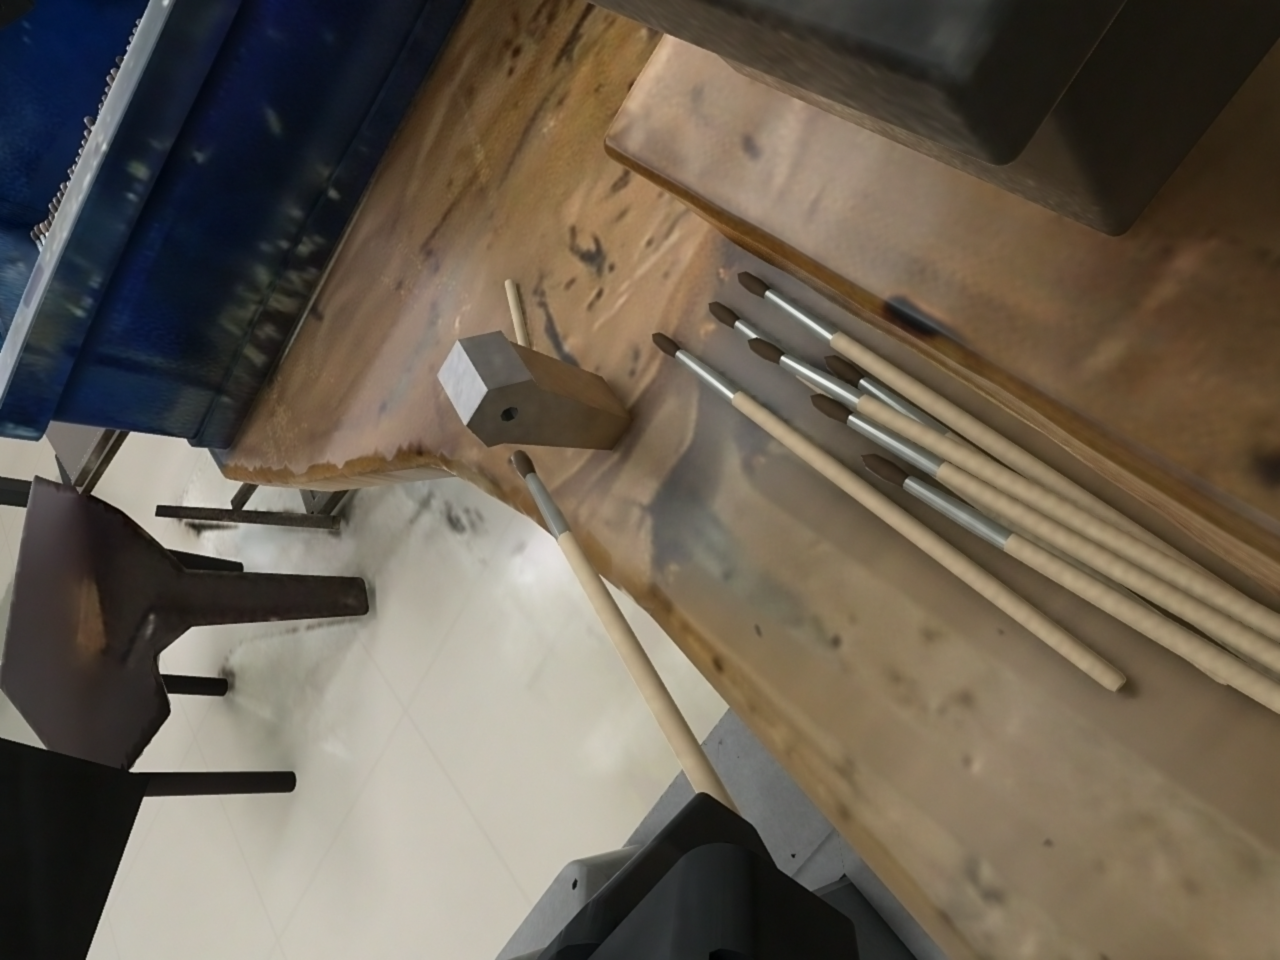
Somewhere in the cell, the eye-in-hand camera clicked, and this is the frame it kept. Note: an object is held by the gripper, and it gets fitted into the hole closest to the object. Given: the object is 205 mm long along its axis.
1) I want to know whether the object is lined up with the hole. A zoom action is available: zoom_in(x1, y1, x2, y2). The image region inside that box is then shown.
zoom_in(430, 370, 580, 520)
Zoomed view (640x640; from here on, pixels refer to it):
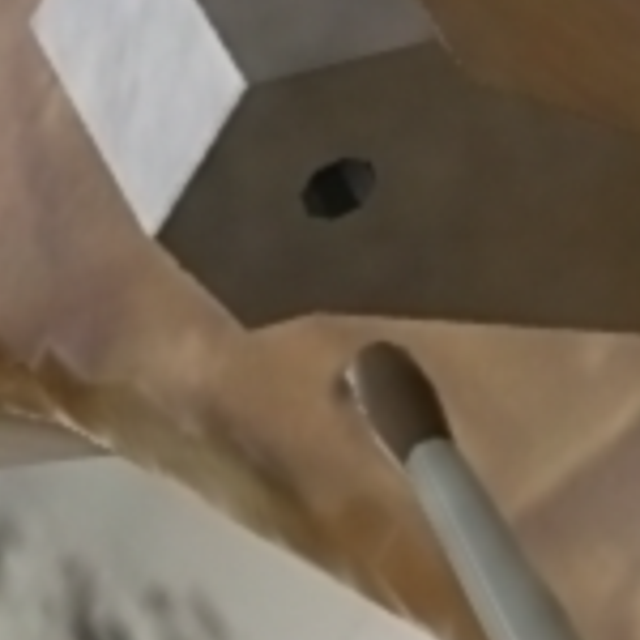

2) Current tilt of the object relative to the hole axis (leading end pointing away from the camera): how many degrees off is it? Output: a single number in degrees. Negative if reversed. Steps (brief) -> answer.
Leading end at x=366, y=345
30 mm back along its center line: x=481, y=545
If it were straight, that would be at x=520, y=605
The difference has a component of 60.7 px towards the camera
At about 7.58 px/mm, that's 60.7 / 7.58 = 8.0 mm
Its tail end leans asin(8.0 / 30) = 15° that way, so its leading end points away from the camera
Final answer: 15

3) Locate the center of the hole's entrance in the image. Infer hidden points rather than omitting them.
x=338, y=188

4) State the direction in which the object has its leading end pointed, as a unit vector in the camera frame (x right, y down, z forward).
[-0.40, -0.53, 0.75]

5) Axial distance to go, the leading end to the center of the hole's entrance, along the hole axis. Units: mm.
15.8 mm

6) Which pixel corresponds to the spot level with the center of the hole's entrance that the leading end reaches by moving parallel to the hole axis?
x=291, y=219
